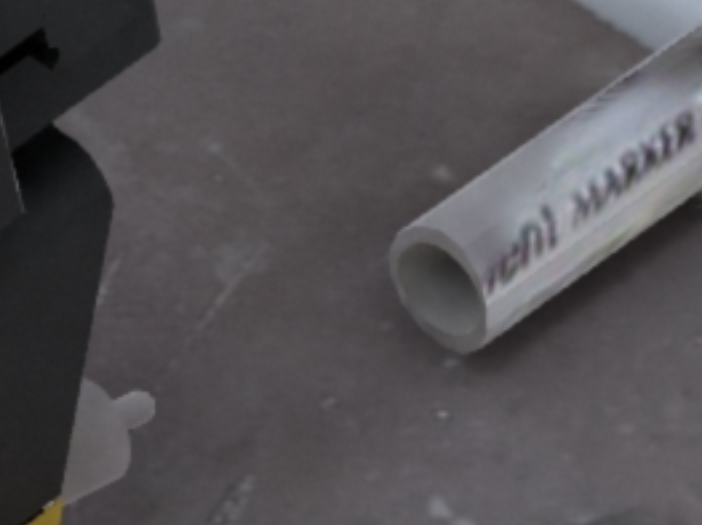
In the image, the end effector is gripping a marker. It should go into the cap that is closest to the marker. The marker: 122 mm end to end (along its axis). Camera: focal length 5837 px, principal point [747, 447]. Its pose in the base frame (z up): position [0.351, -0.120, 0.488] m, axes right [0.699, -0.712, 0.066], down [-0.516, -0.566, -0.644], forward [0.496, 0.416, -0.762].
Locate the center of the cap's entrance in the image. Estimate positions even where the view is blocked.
[439, 288]
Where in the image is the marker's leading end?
[151, 401]
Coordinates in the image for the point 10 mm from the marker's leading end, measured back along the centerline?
[74, 437]
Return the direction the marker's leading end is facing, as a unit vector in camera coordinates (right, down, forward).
[0.68, -0.36, 0.64]
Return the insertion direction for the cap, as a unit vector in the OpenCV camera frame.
[0.70, -0.52, 0.49]
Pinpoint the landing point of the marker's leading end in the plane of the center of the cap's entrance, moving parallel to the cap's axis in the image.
[410, 221]
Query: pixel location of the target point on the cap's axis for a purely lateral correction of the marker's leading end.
[181, 469]
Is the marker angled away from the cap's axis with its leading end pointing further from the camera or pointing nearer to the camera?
further
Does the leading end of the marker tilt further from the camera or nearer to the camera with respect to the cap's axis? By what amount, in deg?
10° further
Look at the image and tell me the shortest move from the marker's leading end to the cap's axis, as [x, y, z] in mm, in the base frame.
[0.1, -4.4, -6.7]
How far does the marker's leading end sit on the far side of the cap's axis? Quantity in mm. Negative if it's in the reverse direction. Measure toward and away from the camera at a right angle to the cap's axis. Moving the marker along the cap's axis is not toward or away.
-3.4
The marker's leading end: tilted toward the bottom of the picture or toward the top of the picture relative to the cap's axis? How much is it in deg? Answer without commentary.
8° down
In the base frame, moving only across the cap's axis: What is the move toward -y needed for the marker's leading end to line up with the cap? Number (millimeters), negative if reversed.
+4.4
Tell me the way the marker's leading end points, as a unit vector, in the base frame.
[0.98, -0.02, -0.21]
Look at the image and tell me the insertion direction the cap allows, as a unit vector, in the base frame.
[1.00, 0.00, 0.01]
